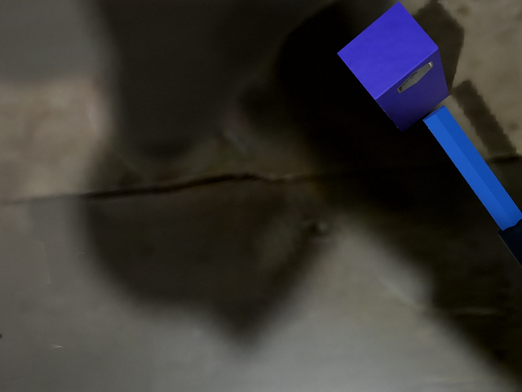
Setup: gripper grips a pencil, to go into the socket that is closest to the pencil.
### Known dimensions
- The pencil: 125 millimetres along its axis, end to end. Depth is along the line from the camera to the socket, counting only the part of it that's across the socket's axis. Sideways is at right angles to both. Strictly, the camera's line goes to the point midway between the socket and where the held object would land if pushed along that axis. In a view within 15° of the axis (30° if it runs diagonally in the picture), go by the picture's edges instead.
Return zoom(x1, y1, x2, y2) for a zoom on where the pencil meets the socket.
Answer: zoom(352, 50, 522, 220)
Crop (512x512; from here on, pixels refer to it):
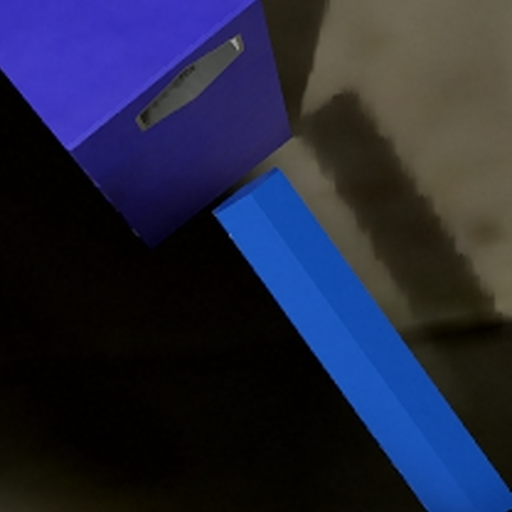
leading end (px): [245, 190]
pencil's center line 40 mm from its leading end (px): [458, 488]
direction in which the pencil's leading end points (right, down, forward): [-0.59, -0.80, -0.06]
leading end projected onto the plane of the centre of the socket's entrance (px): [164, 93]

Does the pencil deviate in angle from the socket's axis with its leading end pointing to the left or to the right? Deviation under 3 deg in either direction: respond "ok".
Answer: right

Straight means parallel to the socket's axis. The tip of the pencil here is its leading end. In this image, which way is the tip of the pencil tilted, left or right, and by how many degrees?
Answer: Right, 4.1 degrees

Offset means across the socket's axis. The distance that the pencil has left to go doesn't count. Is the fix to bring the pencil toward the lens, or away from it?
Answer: Away from the lens, 4.5 mm.

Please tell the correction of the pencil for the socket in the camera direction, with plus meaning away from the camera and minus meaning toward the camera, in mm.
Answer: +4.5 mm

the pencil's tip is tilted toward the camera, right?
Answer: yes

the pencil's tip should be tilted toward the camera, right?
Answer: no
